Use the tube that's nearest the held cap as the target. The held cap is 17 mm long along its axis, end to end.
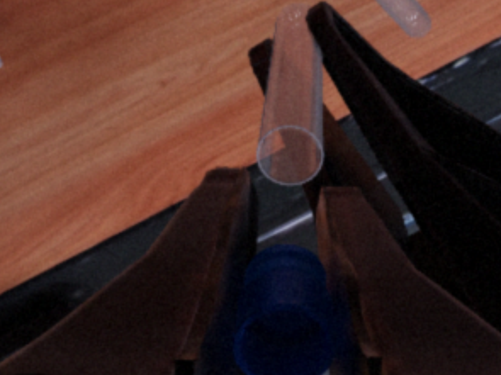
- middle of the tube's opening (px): (289, 156)
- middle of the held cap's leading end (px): (285, 272)
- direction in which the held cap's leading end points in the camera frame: [-0.03, -0.48, 0.88]
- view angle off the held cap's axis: 33°
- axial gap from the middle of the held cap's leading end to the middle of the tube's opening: 46 mm
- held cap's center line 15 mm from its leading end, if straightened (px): (281, 338)
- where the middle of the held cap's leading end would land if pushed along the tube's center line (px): (294, 131)
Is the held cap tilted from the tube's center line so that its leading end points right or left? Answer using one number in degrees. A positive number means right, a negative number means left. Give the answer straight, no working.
-2
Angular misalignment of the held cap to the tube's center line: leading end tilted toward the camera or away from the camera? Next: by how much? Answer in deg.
0°
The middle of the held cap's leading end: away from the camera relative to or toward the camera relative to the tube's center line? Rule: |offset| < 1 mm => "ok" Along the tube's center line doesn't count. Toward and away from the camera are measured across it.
toward
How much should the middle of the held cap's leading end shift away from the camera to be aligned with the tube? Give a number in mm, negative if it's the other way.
5
